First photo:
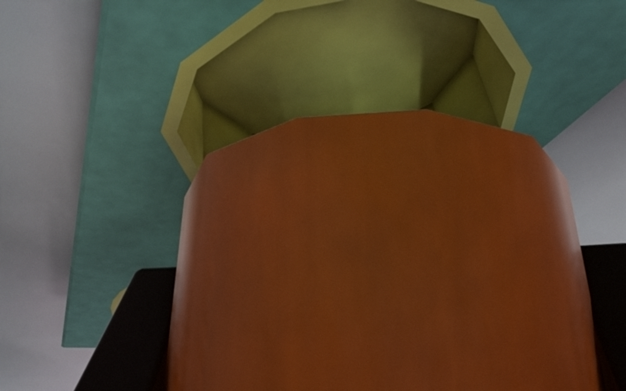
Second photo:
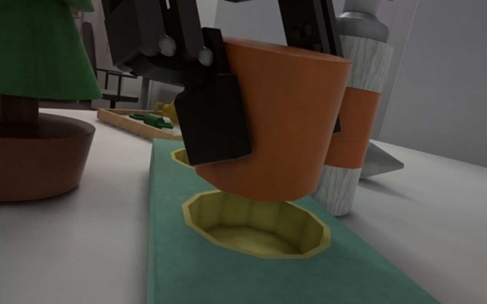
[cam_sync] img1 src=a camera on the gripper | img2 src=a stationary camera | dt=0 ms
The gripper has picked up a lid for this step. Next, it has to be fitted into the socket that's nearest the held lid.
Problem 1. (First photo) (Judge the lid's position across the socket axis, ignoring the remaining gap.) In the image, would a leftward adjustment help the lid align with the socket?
Yes

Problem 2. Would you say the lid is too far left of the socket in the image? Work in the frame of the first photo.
No

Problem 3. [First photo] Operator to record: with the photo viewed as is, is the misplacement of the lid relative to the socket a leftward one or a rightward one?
Rightward

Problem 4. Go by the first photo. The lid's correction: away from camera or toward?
Away from the camera.

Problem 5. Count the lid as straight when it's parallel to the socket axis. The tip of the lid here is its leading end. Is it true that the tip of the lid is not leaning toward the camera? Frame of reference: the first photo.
No

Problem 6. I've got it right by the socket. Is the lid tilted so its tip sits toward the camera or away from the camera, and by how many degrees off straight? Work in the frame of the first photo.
Tip toward the camera, 6.2°

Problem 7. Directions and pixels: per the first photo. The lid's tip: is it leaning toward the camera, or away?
toward

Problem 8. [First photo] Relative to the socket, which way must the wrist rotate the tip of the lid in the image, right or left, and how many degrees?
Left, 8.1 degrees

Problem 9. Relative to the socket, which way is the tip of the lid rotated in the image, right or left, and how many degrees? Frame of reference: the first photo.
Right, 8.1 degrees

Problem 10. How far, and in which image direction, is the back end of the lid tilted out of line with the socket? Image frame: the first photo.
8.1° to the left
